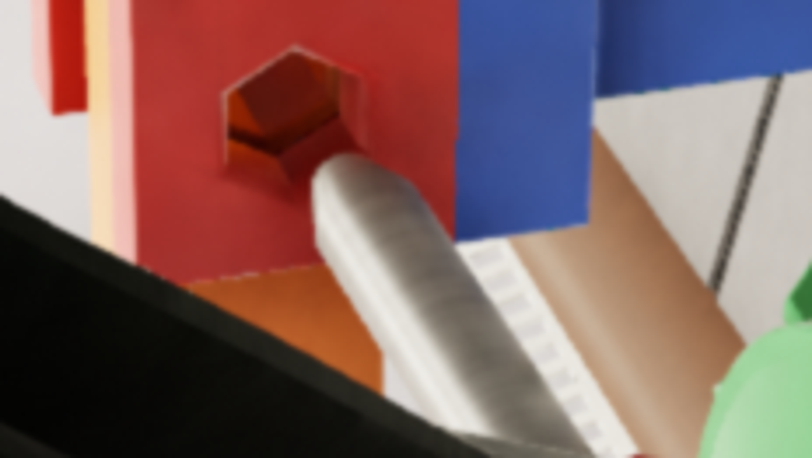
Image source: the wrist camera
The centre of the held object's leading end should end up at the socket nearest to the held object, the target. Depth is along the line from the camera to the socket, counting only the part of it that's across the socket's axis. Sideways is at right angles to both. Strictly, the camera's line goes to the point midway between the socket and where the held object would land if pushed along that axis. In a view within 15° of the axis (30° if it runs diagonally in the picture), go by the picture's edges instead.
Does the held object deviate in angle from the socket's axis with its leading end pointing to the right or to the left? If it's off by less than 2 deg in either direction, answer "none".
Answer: none
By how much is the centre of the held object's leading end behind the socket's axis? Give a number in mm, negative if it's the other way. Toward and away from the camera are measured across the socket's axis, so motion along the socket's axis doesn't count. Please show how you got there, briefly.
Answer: Leading end at [339, 175], socket at [296, 126]
Gap along the axis ≈ 2.9 mm
Pushed straight in, it lands at [324, 150]
Its miss has a component of 34.5 px away from the viewer
Scale that way ≈ 15.73 px/mm
Offset = 34.5 / 15.73 = 2.2 mm
Answer: +2.2
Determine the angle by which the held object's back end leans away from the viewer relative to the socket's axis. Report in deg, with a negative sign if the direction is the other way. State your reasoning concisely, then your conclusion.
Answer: If it were straight, the held object would be seen about 34° from end-on
It's seen about 44° from end-on
Its back end leans 44 - 34 = 10° away from the viewer, so its leading end points toward the viewer
Answer: +10
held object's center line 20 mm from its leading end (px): [493, 413]
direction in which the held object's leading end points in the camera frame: [-0.42, -0.55, 0.72]
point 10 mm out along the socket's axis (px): [350, 217]
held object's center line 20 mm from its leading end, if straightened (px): [458, 370]
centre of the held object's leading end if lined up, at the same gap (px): [311, 151]
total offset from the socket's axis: 2.3 mm
